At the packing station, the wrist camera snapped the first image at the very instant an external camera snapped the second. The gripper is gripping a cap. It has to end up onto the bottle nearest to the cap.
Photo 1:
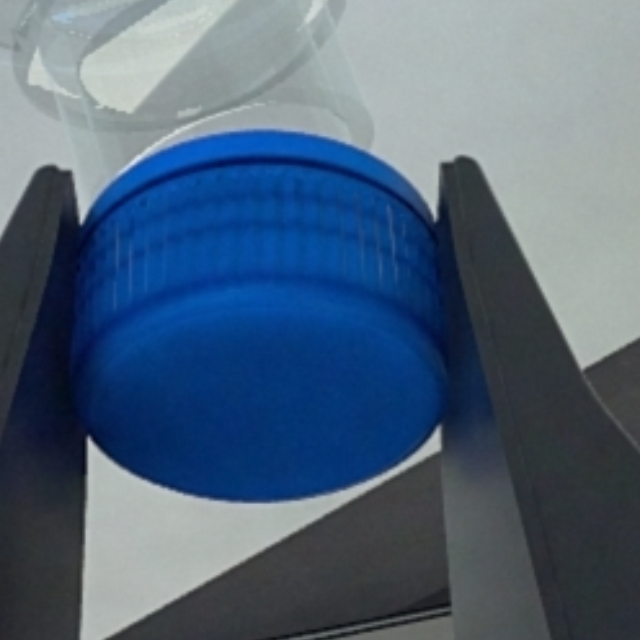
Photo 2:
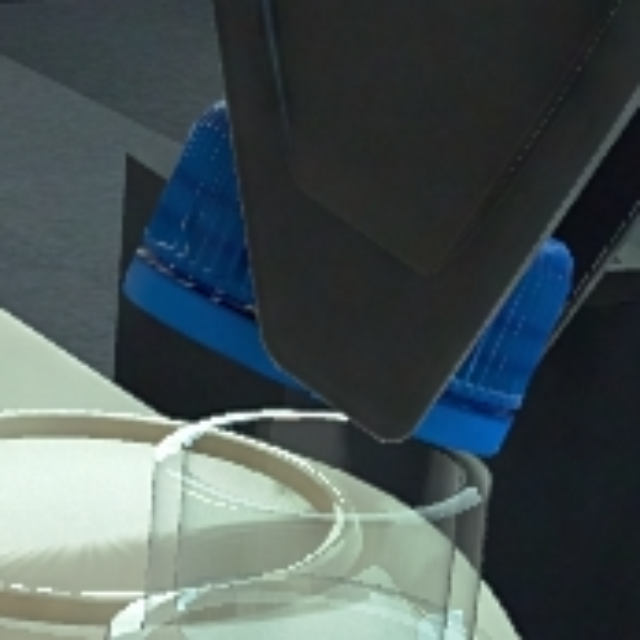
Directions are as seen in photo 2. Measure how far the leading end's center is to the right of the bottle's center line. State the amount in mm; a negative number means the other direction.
-1.8
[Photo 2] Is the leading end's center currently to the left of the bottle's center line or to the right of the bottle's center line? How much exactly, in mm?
1.8 mm left
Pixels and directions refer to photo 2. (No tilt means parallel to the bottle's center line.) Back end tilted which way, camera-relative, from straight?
Away from the camera.
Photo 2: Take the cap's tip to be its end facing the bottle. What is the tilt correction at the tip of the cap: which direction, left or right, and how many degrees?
Right, 19.0°
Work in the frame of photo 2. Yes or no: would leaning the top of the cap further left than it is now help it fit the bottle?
yes
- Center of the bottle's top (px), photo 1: (234, 178)
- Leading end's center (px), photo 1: (257, 258)
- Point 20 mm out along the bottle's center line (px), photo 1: (303, 380)
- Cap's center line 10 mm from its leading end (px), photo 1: (260, 349)
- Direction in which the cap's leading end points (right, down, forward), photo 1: [-0.02, -0.77, 0.64]
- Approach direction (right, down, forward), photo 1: [-0.29, -0.87, 0.39]
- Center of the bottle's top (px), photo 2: (323, 462)
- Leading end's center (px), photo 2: (308, 369)
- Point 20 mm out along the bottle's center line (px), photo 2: (345, 213)
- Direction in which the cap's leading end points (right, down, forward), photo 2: [-0.39, 0.90, 0.21]
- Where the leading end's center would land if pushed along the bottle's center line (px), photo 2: (301, 457)
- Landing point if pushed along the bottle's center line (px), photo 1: (233, 188)
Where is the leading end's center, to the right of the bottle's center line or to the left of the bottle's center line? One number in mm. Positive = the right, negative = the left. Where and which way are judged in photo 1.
-0.4
